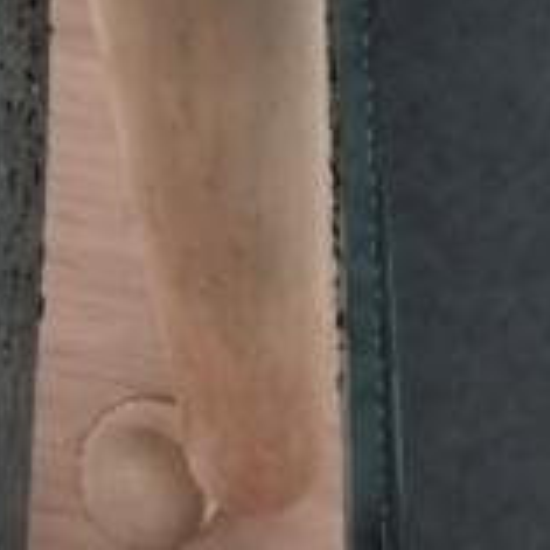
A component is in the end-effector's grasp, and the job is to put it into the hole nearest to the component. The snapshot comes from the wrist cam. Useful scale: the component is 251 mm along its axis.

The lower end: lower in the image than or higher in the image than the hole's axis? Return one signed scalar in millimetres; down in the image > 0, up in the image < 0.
-1.1
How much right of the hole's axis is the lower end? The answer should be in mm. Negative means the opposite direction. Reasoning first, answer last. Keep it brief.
Lower end at x=256, y=446, hole at x=153, y=471
Gap along the axis ≈ 5.9 mm
Pushed straight in, it lands at x=243, y=462
Its miss has a component of 90.6 px right
Scale that way ≈ 11.31 px/mm
Offset = 90.6 / 11.31 = 8.0 mm
=> 8.0
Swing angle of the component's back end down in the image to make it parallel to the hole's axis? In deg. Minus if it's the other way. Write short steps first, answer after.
Lower end at x=256, y=446
50 mm back along its center line: x=240, y=303
If it were straight, that would be at x=383, y=274
The difference has a component of 30.5 px down in the image
At about 13.93 px/mm, that's 30.5 / 13.93 = 2.2 mm
Its back end leans asin(2.2 / 50) = 3° that way, so its lower end points up in the image
=> -3
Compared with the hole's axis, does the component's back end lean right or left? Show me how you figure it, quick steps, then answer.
Lower end at x=256, y=446
50 mm back along its center line: x=240, y=303
If it were straight, that would be at x=383, y=274
The difference has a component of 141.3 px left
At about 13.82 px/mm, that's 141.3 / 13.82 = 10.2 mm
Its back end leans asin(10.2 / 50) = 12° that way, so its lower end points right
=> Left
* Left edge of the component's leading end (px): x=185, y=446
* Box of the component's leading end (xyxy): [186, 375, 325, 518]
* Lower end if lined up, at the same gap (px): x=163, y=455
